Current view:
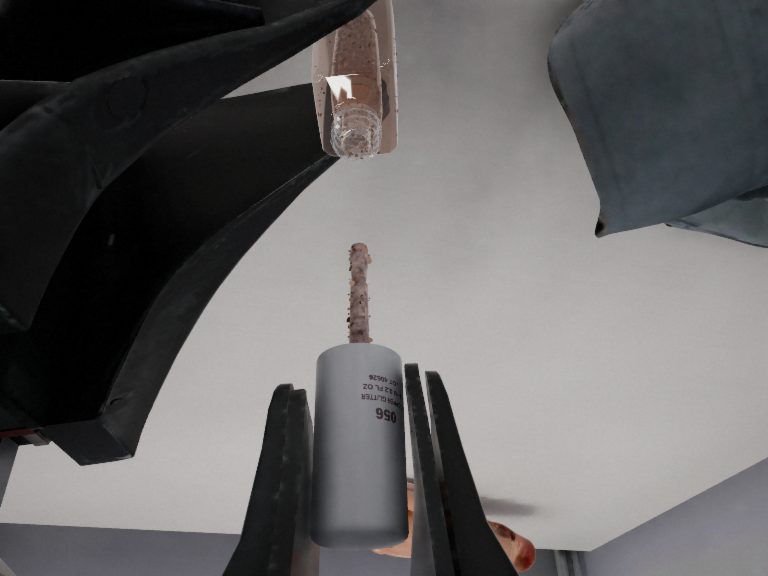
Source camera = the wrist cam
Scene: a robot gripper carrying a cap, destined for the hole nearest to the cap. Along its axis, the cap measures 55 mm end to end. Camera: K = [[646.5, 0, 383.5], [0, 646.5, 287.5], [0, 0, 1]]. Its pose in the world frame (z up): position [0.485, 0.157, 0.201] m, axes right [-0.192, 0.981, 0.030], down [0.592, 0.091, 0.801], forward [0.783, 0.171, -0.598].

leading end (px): [359, 244]
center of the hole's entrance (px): [356, 146]
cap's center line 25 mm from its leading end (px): [359, 361]
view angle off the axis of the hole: 41°
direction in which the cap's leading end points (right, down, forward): [-0.02, -0.84, 0.54]
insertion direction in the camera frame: [-0.03, -0.80, 0.60]
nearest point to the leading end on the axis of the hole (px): [356, 262]
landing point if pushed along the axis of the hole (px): [358, 127]
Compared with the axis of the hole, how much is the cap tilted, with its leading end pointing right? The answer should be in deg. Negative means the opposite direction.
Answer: 0
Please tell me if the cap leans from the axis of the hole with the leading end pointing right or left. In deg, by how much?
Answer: 0°
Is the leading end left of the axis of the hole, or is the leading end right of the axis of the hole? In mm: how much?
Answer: 1 mm right
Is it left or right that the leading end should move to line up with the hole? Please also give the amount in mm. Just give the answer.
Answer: 1 mm left
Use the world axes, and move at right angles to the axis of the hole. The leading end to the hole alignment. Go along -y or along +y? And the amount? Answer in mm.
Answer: 0 mm
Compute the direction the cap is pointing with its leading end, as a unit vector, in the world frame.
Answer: [-0.07, 0.00, -1.00]
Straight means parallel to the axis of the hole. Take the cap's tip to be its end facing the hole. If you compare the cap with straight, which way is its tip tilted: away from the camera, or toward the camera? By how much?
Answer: Toward the camera, 4 degrees
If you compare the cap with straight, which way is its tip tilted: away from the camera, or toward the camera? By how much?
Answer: Toward the camera, 4 degrees
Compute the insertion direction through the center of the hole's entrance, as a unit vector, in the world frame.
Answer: [0.00, 0.00, -1.00]
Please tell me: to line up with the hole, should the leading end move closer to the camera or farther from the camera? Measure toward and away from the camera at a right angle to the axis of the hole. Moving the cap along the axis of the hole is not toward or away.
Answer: farther
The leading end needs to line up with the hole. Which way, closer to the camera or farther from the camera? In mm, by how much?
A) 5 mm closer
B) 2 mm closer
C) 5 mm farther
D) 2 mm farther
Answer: C
